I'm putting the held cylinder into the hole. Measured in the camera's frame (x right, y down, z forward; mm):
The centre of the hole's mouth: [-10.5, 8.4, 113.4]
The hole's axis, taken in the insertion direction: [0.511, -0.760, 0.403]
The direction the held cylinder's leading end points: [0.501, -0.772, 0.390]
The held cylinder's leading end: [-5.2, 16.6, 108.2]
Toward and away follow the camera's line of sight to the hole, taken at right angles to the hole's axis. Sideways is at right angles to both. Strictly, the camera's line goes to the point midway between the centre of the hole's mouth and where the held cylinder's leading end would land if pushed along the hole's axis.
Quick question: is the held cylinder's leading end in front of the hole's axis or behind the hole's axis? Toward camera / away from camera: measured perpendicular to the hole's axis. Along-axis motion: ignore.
in front
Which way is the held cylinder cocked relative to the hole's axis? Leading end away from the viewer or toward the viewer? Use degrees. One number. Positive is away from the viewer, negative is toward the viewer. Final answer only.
-0.8
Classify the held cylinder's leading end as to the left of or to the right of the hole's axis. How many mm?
right, 9.0 mm
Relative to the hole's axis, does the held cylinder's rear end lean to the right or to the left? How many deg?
right, 0.8 degrees
